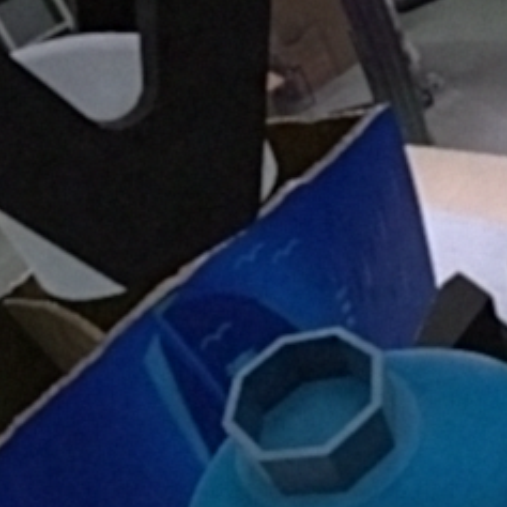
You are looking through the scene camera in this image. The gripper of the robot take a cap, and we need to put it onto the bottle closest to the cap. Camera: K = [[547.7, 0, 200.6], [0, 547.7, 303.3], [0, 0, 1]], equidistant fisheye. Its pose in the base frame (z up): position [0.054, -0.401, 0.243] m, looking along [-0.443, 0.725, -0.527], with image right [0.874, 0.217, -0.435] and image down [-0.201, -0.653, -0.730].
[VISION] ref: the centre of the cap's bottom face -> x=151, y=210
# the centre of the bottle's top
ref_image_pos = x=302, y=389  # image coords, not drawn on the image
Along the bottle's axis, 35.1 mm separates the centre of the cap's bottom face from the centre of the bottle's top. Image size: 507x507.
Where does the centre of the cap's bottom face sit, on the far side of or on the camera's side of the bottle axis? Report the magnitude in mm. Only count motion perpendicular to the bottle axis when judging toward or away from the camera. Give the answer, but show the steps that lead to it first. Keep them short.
Bottom at x=151, y=210, bottle at x=302, y=389
Gap along the axis ≈ 35.1 mm
Pushed straight on, it lands at x=260, y=396
Its miss has a component of 14.2 px away from the camera
Scale that way ≈ 4.51 px/mm
Offset = 14.2 / 4.51 = 3.1 mm
Answer: Far side, 3.1 mm
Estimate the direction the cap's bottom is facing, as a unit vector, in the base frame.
[-0.06, 0.01, -1.00]
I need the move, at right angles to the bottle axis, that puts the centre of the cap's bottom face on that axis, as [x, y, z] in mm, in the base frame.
[6.9, 0.1, 0.0]
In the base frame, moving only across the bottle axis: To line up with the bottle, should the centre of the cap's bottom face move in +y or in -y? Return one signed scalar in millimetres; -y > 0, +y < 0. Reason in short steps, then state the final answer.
Move right ≈ 6.1 mm, along [0.88, 0.47, 0.00]
Move away from the camera ≈ -3.1 mm, along [-0.47, 0.88, 0.00]
y: 6.1 × 0.47 + -3.1 × 0.88 = 0.1 mm
Answer: -0.1
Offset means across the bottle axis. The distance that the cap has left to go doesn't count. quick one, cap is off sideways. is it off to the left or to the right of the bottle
to the left
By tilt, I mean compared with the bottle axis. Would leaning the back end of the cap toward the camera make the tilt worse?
Yes
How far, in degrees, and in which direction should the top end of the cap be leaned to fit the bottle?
3° to the left
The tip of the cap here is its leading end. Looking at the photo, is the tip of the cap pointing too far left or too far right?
It's pointing too far left.
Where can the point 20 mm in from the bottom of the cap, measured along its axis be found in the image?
x=74, y=63
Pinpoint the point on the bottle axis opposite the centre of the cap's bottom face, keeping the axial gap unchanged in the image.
x=201, y=193
